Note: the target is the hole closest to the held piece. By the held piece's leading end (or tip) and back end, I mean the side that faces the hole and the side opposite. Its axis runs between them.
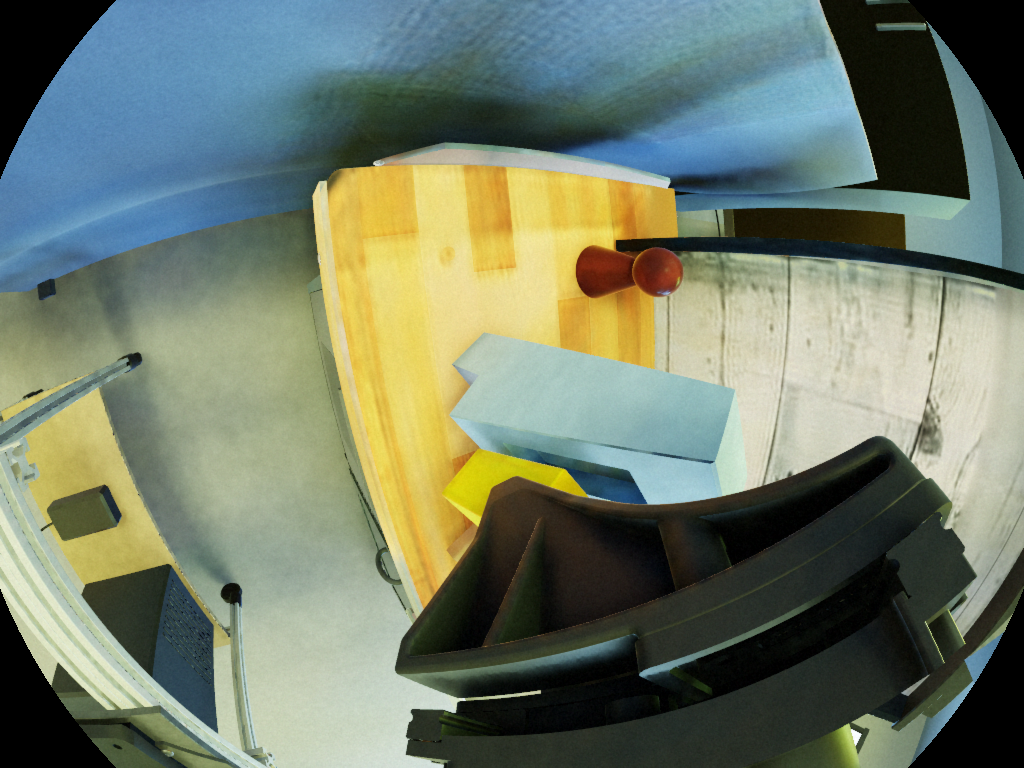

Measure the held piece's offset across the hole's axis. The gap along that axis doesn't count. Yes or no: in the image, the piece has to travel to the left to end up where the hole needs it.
No

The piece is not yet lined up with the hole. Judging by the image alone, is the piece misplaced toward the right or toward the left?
Toward the left

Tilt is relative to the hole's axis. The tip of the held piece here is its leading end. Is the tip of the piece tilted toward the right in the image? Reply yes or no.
yes

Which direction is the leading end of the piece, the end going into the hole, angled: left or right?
right

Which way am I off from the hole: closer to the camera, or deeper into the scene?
Deeper into the scene.

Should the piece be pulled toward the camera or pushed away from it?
pulled

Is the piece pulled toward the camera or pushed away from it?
pushed
